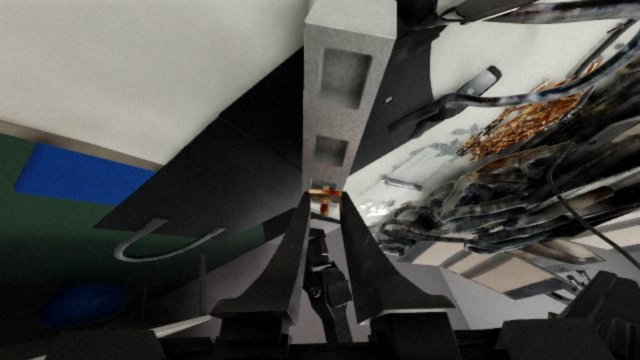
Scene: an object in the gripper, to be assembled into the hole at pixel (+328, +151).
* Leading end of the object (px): (326, 186)
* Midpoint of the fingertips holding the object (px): (323, 195)
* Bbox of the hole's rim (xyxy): [311, 133, 349, 167]
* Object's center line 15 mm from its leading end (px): (324, 209)
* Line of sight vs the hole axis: 50°
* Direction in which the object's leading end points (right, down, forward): [0.08, -0.95, 0.30]
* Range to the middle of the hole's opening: 13.5 cm
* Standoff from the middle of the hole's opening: 14.7 mm
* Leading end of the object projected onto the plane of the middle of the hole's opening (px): (330, 169)
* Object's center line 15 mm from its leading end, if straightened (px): (321, 206)
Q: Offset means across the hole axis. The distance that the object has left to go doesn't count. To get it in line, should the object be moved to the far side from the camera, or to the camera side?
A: To the camera side, 17.7 mm.
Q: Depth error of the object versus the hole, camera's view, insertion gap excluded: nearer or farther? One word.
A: farther
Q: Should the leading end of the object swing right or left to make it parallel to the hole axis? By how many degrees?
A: Right, 8°
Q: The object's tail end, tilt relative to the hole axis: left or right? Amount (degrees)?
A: Right, 8°
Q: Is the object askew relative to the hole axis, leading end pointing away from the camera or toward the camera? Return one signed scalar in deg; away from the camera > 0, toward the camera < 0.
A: -15
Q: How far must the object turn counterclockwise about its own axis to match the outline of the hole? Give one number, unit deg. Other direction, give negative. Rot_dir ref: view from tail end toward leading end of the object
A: -6
